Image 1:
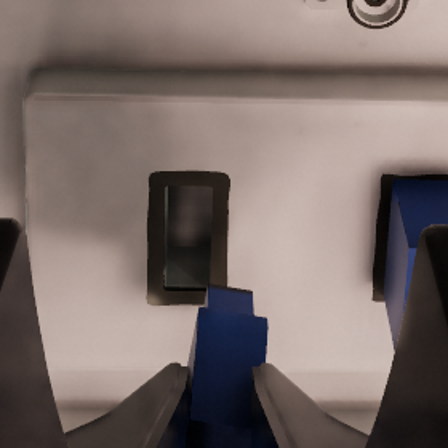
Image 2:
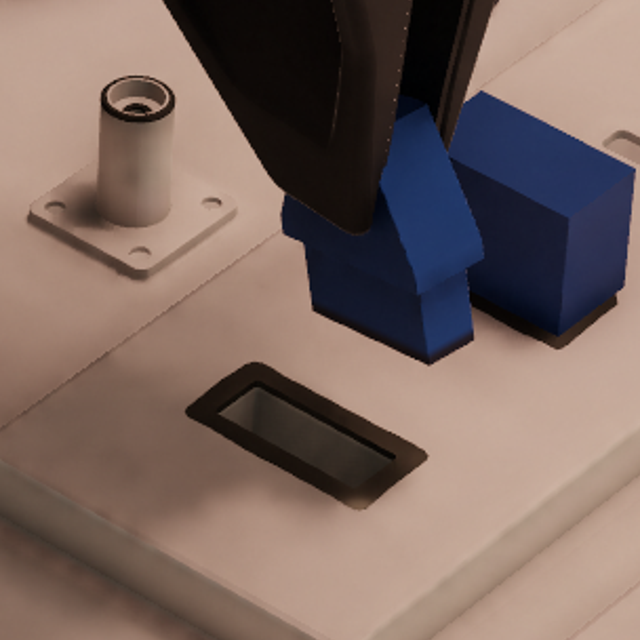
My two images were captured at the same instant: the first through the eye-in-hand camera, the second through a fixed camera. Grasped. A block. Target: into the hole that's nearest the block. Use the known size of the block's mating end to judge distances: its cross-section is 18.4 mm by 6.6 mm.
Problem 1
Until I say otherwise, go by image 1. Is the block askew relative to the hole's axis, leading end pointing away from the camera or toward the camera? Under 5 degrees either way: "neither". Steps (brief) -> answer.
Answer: If it were straight, the block would be seen about 42° from end-on
It's seen about 29° from end-on
Its back end leans 42 - 29 = 13° toward the camera, so its leading end points away from the camera
So: away
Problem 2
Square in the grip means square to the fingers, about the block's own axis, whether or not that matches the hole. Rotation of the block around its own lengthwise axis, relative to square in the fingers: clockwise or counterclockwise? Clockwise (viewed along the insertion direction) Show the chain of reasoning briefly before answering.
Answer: Across its leading end, its midline runs from x=196, y=343 to x=240, y=350
Square in the fingers, that would run from x=195, y=347 to x=241, y=347
So it's rolled about 9° clockwise
So: clockwise
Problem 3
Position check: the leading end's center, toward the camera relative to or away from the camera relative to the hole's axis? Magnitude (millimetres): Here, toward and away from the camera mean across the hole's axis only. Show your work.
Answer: Image 1: leading end at x=218, y=347, hole at x=187, y=239
Image 2: leading end at x=393, y=325, hole at x=305, y=433
Let g be the gap along the axis, d the offset away from image 1's camera, and s the offset to the right in image 1
s ≈ 5.1 mm
In image 1 it looks 14.5 mm out along the axis: 0.61 g + 0.8 d - 0.02 s = 14.5
In image 2 it looks 11.9 mm out along the axis: 0.78 g - 0.38 d + 0.5 s = 11.9
Solving: g = 15.2 mm, d = 6.6 mm
So: 6.6 mm away
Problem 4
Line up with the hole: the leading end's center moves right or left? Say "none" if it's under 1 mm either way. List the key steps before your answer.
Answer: Leading end at x=218, y=347, hole at x=187, y=239
Gap along the axis ≈ 15.3 mm
Pushed straight in, it lands at x=219, y=276
Its miss has a component of 32.8 px right
Scale that way ≈ 6.41 px/mm
Offset = 32.8 / 6.41 = 5.1 mm
So: left
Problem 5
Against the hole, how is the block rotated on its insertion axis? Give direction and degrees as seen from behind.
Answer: Clockwise 9°
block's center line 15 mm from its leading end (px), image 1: x=217, y=408
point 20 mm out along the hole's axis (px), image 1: x=182, y=332
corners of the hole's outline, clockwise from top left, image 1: x=164, y=185, x=213, y=185, x=210, y=291, x=162, y=291
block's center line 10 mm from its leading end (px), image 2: x=381, y=243
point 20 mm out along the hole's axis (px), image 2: x=314, y=285
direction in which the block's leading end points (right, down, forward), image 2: [0.14, 0.86, 0.50]
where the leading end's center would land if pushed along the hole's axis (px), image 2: x=385, y=438
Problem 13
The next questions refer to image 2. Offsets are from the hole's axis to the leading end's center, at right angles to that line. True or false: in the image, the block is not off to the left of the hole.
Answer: True
